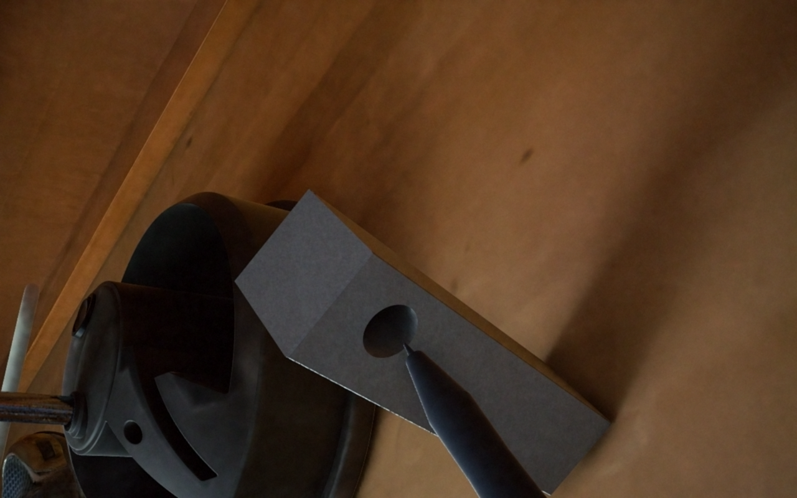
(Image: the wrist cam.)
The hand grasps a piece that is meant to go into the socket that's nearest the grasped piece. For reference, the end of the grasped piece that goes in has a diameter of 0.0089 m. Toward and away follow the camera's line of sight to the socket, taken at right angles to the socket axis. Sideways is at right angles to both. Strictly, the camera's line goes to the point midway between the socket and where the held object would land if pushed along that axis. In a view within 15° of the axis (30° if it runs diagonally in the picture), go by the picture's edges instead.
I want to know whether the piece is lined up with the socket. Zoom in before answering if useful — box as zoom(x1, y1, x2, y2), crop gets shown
zoom(300, 150, 560, 410)
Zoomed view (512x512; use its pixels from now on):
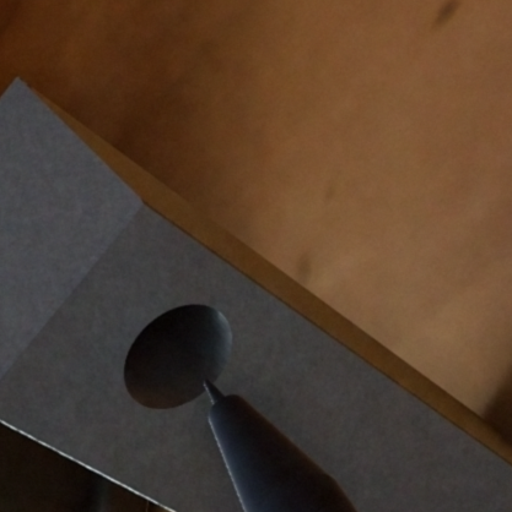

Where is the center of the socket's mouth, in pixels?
(178, 357)

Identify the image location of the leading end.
(205, 380)

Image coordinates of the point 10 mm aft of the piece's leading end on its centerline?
(249, 442)

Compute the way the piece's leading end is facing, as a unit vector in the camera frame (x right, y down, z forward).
[-0.41, -0.50, 0.76]

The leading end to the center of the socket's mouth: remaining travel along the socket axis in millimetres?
10 mm

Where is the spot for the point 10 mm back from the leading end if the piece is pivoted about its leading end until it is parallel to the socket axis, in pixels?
(256, 436)

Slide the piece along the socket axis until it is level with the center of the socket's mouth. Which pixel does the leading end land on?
(157, 326)

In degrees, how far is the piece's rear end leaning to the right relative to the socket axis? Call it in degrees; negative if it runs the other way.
-5.2

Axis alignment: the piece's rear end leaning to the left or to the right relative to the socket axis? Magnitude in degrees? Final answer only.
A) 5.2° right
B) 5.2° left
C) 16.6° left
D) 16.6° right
B

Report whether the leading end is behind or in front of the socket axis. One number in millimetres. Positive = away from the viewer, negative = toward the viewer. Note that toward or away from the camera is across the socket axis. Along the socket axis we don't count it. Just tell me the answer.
-5

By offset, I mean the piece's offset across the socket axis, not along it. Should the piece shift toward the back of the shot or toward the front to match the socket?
Toward the back

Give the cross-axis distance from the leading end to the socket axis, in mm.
5 mm
